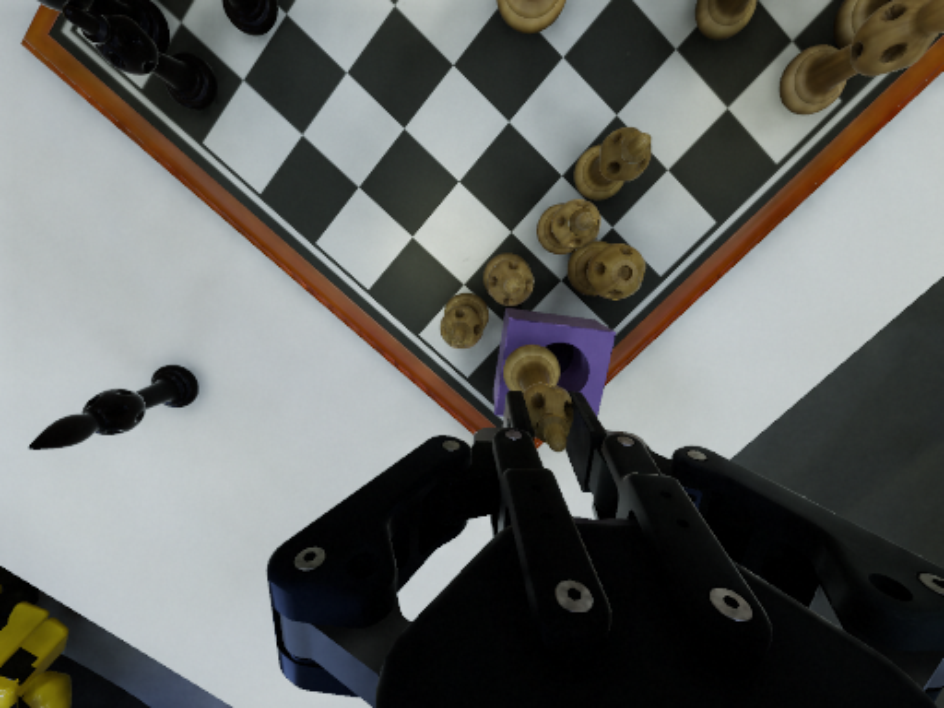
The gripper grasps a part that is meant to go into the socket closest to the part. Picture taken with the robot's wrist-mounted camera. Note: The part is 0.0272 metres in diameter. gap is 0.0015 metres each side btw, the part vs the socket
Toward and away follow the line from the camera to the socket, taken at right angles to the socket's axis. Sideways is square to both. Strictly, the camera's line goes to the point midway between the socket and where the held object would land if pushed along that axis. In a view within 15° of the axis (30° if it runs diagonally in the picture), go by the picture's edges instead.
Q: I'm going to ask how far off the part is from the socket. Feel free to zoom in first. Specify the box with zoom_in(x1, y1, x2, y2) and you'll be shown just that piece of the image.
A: zoom_in(410, 290, 640, 520)
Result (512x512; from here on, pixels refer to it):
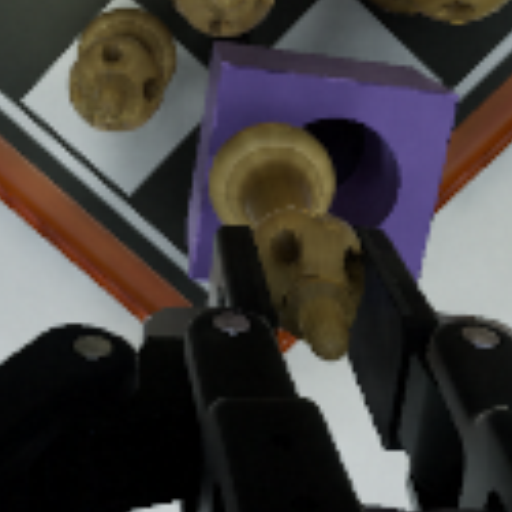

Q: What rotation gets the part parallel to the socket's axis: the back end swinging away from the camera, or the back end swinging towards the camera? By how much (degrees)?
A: towards, 7 deg

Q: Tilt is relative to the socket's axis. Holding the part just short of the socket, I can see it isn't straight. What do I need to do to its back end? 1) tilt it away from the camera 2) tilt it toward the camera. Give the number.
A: 2

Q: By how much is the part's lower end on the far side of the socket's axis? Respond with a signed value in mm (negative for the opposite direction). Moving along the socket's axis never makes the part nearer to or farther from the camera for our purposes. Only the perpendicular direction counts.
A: -9

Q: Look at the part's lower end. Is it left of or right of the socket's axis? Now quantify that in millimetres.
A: left, 12 mm

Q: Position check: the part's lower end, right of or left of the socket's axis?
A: left
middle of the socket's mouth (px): (332, 183)
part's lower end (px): (269, 178)
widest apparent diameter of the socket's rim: 136 px
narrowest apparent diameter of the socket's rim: 127 px
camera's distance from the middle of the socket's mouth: 20.7 cm
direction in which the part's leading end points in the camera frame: [0.00, -0.34, 0.94]
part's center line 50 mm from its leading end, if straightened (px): (300, 260)
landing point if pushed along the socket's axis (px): (266, 171)
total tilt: 7 deg
